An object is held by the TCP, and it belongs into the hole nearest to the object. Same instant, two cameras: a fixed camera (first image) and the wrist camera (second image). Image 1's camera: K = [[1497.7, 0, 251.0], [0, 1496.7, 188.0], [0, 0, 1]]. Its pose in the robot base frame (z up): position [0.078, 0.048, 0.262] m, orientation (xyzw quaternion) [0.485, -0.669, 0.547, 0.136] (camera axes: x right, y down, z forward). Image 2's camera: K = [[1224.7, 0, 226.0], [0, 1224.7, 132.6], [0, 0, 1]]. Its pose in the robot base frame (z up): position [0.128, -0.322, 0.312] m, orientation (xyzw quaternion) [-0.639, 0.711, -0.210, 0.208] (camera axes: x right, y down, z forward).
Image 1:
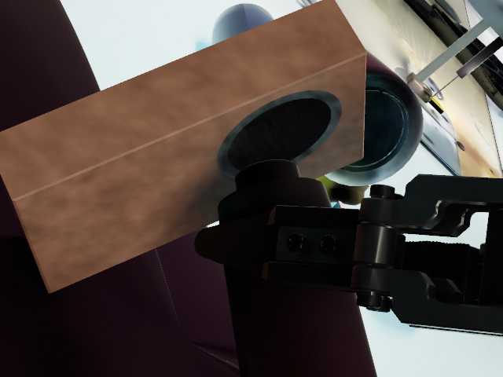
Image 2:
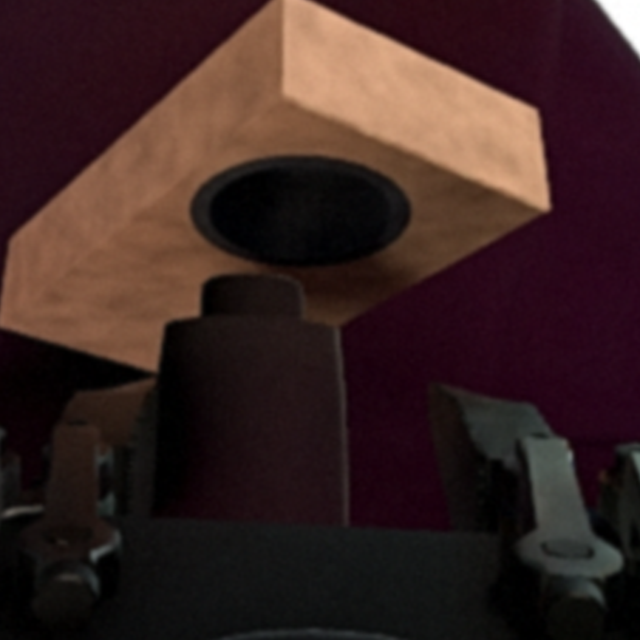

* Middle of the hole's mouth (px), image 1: (279, 135)
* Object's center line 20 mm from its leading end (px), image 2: (250, 390)
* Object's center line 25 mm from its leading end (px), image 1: (282, 250)
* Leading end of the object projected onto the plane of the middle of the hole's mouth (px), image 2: (254, 229)
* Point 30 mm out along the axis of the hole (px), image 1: (324, 214)
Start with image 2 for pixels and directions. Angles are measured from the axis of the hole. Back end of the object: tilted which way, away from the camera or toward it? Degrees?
Away from the camera, 17°
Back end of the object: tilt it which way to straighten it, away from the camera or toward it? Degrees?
Toward the camera, 17°
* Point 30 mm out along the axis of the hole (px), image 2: (299, 364)
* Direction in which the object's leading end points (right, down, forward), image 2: [0.03, -0.96, 0.29]
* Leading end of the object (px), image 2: (252, 280)
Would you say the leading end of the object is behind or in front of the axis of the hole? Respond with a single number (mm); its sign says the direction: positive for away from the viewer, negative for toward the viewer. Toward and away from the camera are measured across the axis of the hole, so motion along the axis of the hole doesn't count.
+5.7
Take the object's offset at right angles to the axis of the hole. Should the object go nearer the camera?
Yes
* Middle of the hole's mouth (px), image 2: (299, 215)
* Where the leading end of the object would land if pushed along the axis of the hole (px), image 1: (250, 141)
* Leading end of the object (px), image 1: (265, 170)
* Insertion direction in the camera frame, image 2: [0.04, -0.83, 0.56]
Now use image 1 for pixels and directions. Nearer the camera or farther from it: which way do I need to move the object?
Farther from it.
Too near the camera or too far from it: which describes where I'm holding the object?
Too near the camera.
